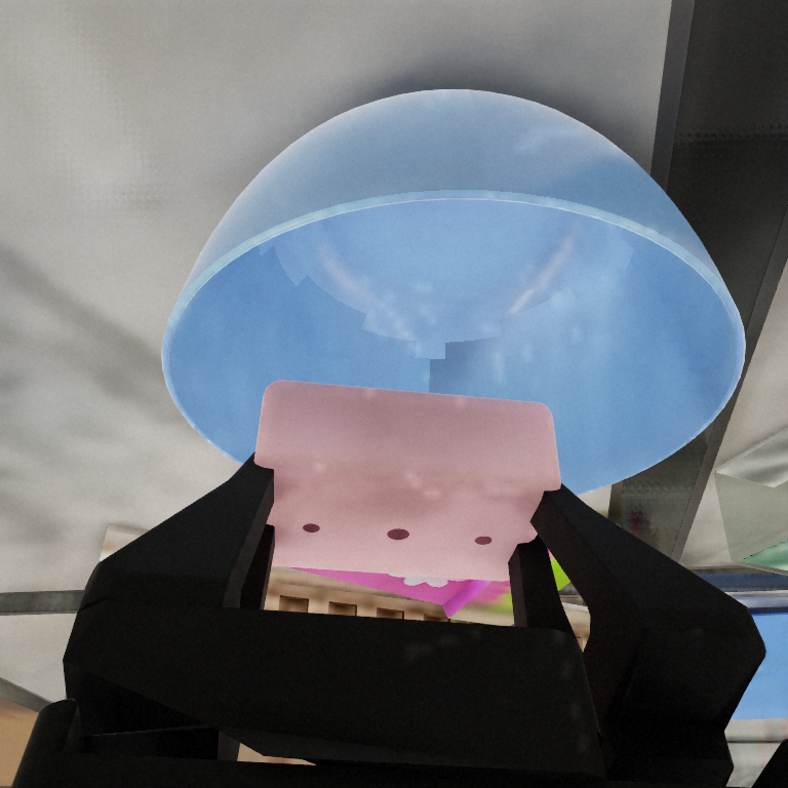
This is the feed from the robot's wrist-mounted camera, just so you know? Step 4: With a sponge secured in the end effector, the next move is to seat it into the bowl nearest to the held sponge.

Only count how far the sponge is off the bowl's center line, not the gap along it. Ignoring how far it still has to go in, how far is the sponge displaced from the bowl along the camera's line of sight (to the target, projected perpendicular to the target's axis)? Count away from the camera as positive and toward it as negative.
-14.8 mm
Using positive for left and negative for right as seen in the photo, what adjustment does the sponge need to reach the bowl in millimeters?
-12.1 mm
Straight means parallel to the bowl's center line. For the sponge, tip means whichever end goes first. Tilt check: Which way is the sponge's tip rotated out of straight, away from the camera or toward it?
The tip is rotated 6° away from the camera.
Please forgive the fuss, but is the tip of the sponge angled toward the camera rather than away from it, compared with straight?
No
